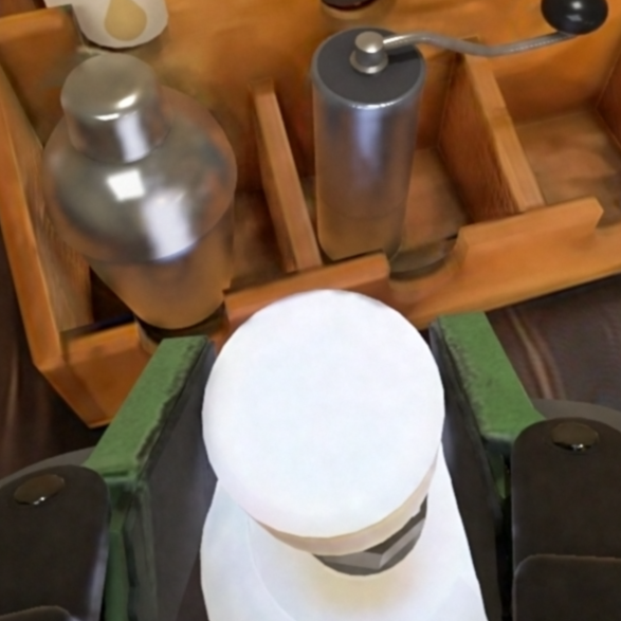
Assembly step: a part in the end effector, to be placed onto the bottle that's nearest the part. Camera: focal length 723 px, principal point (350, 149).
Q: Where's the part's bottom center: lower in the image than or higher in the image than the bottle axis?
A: lower

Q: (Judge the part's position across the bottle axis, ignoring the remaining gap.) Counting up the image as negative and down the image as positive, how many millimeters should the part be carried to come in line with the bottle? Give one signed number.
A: -1.6 mm

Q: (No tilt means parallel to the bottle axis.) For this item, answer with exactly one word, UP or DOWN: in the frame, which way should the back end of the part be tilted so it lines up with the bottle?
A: UP
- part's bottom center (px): (333, 436)
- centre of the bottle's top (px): (361, 475)
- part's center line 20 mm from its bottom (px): (321, 397)
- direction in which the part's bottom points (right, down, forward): [0.06, 0.58, 0.81]
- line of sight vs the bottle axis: 14°
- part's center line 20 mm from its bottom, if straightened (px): (333, 391)
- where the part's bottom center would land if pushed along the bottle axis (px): (333, 484)
